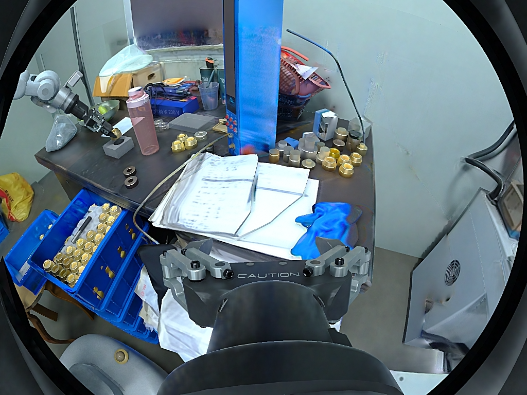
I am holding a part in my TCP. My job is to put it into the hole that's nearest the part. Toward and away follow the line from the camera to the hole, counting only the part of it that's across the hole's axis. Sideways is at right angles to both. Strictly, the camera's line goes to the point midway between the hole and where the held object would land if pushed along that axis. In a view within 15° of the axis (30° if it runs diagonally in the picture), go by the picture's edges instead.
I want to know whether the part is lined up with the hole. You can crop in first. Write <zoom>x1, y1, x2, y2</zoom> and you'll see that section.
<zoom>70, 90, 170, 190</zoom>
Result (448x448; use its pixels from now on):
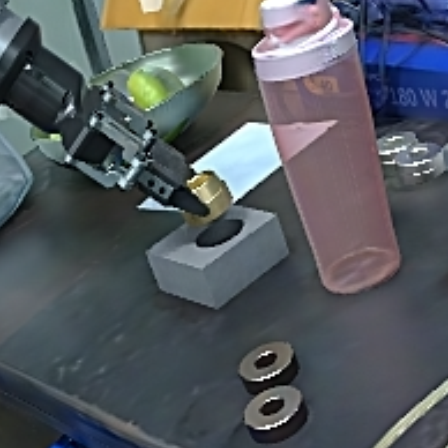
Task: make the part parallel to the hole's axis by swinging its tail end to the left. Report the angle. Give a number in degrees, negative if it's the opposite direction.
-9
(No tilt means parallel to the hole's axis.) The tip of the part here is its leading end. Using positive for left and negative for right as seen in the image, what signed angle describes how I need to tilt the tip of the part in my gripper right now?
9°
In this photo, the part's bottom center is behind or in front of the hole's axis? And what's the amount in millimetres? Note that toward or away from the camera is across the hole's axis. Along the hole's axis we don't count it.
Unclear from this view: somewhere between 13.0 mm in front and 5.0 mm behind. A closer look or another angle would help.
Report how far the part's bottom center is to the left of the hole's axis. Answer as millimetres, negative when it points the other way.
0.8
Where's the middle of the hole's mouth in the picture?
[219, 233]
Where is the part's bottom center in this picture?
[210, 211]
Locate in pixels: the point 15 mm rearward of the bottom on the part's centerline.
[202, 195]
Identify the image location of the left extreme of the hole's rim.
[195, 243]
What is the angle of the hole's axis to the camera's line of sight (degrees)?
66
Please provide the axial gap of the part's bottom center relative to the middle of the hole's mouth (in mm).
18.4
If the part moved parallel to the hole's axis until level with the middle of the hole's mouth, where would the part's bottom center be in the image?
[218, 232]
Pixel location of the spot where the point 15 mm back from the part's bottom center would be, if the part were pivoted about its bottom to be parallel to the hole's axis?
[205, 194]
